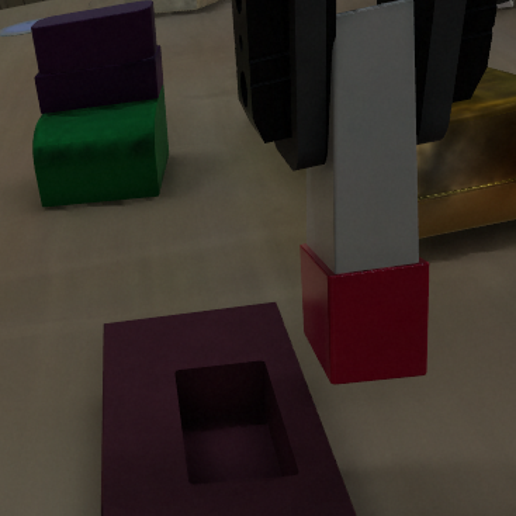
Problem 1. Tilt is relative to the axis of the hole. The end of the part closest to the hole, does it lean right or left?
It leans right.
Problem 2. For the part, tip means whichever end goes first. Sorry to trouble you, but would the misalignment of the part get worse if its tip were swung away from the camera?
No
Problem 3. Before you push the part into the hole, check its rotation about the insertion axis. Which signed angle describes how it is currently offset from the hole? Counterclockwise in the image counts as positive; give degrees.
-4°
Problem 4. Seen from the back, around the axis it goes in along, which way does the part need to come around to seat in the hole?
Counterclockwise
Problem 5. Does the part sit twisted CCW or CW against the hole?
It sits twisted 4° CW.
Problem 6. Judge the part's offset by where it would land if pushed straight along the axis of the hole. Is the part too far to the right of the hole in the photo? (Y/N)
Y
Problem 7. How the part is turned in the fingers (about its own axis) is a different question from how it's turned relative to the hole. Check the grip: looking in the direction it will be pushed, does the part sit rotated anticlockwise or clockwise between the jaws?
It sits rotated clockwise between the jaws.
